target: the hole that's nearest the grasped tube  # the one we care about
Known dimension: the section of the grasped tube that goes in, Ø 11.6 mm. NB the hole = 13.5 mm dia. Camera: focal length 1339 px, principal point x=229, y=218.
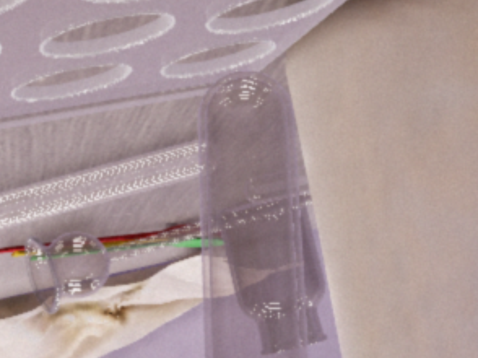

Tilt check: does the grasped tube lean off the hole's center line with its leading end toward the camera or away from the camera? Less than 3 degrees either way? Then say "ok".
Away
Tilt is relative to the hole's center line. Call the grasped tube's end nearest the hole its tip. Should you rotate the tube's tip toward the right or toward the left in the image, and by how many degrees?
Toward the left, 10°
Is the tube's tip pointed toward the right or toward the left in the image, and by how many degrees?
Toward the right, 10°
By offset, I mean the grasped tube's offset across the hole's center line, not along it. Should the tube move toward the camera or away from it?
away
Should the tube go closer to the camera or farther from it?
Farther
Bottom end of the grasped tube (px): x=244, y=74
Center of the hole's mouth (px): x=218, y=60
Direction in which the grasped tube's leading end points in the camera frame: [-0.04, -0.95, 0.31]
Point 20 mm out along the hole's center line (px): x=256, y=218
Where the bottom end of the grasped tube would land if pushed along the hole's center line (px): x=238, y=52
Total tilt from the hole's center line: 17 degrees
